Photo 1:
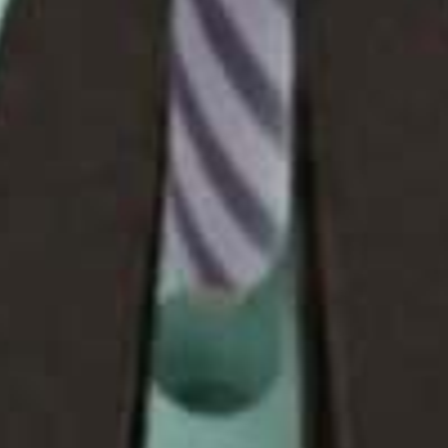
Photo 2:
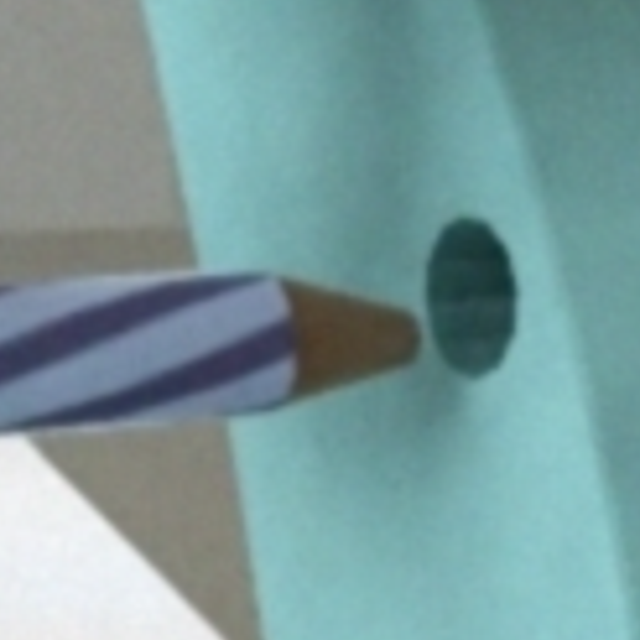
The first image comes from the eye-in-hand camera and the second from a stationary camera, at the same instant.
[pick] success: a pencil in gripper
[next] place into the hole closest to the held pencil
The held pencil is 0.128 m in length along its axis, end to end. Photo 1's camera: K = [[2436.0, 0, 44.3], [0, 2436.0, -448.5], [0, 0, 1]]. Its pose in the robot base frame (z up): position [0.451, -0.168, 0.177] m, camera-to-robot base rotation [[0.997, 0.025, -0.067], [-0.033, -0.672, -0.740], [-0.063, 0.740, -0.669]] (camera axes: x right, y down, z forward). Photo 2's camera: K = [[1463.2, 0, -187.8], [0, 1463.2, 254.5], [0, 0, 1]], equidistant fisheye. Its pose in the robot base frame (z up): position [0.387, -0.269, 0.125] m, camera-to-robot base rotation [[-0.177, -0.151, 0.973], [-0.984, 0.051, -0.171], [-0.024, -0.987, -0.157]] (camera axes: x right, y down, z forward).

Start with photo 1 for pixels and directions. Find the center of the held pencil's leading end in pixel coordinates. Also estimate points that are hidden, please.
[215, 292]
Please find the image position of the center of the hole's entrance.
[213, 348]
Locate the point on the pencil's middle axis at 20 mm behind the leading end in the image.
[221, 139]
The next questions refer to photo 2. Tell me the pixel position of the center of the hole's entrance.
[469, 297]
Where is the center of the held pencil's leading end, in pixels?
[408, 336]
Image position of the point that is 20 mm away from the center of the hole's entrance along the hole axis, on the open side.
[140, 323]
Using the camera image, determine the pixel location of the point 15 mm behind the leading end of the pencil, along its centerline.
[158, 354]
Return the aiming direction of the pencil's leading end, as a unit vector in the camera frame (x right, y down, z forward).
[0.98, -0.04, 0.18]
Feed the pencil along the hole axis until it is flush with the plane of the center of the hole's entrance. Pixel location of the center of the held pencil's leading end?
[466, 330]
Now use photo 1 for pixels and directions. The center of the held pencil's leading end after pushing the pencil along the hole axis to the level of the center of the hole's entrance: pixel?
[214, 320]
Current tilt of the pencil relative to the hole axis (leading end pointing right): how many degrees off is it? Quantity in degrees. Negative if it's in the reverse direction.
0
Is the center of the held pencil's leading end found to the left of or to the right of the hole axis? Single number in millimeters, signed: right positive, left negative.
0
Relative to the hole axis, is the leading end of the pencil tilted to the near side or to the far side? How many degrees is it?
1° to the far side
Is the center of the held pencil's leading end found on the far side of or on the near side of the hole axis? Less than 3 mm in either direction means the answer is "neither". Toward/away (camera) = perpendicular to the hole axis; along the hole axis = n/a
neither
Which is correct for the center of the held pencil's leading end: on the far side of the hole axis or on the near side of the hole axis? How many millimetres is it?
2 mm to the far side
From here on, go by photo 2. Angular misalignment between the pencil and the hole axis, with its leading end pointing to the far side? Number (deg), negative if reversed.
0
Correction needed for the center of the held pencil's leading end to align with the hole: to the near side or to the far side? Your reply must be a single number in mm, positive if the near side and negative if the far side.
0
